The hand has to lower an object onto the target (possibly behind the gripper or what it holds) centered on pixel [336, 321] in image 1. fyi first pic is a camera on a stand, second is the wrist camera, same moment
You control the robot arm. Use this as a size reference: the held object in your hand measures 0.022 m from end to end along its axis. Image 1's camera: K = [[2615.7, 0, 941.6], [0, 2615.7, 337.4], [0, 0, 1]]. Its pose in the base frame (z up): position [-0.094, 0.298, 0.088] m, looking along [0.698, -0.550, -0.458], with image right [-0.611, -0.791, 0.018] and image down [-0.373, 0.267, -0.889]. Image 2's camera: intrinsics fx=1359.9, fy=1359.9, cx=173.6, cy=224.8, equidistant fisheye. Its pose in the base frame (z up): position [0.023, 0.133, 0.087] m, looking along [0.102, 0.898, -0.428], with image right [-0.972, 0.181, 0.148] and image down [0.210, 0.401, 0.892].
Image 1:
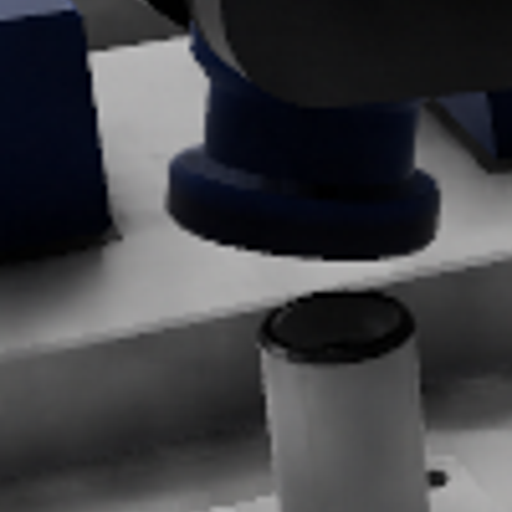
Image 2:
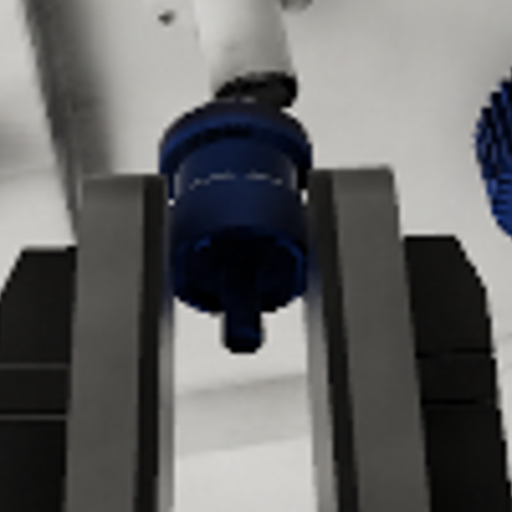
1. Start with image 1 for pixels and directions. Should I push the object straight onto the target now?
No. Swing the object's rear end 11 degrees to the left and 11 degrees toward the viewer, pivoting on its leading end. Shift the object 1.3 mm to the right and 2.7 mm toward the viewer. Then push it straight on.
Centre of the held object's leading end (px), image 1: [302, 228]
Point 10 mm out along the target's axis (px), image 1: [319, 151]
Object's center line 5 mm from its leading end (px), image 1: [310, 138]
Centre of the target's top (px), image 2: [256, 100]
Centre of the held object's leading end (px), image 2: [234, 148]
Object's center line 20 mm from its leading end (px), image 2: [242, 326]
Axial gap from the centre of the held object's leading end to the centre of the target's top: 4.5 mm
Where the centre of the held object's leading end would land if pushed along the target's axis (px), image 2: [226, 108]
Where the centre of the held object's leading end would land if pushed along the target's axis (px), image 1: [309, 301]
